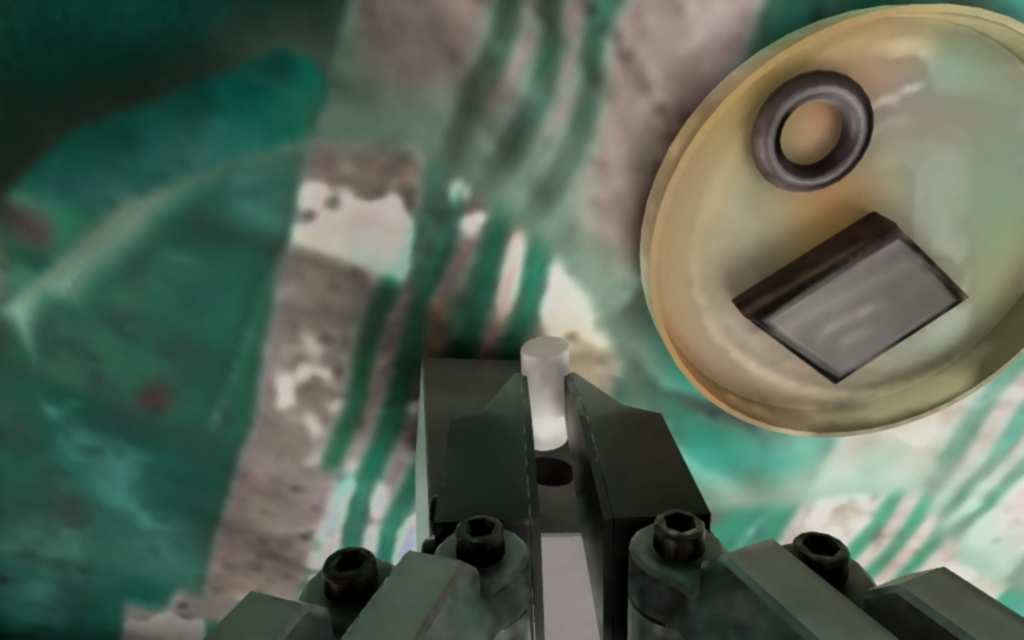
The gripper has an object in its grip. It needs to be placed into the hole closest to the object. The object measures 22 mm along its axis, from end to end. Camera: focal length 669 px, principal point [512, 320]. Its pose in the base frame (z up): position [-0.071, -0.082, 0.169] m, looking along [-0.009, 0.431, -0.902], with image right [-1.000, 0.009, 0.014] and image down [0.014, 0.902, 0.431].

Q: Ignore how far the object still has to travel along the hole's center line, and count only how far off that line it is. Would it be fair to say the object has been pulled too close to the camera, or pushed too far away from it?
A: pulled

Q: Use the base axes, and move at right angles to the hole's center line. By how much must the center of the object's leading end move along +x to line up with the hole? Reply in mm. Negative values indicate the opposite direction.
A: -2

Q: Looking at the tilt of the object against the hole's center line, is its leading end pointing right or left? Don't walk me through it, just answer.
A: Right

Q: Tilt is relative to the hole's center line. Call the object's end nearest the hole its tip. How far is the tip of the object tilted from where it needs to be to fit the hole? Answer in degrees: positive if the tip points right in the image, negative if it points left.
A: +11°

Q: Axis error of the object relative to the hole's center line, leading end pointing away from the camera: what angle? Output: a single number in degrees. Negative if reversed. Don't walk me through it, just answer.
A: 3

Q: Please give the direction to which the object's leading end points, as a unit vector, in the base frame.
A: [-0.07, 1.00, -0.01]

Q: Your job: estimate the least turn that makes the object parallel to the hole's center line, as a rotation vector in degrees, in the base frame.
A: [1, 0, -11]

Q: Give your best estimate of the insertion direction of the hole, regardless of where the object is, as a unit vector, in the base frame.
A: [0.13, 0.99, 0.00]
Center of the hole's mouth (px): [548, 471]
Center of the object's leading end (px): [545, 439]
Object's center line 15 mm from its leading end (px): [541, 377]
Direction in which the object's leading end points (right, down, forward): [0.08, 0.89, 0.44]
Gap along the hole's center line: 10 mm
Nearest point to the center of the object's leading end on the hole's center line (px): [555, 432]
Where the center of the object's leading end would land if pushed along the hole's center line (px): [539, 477]
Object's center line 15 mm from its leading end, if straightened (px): [556, 377]
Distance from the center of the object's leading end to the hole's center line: 3 mm
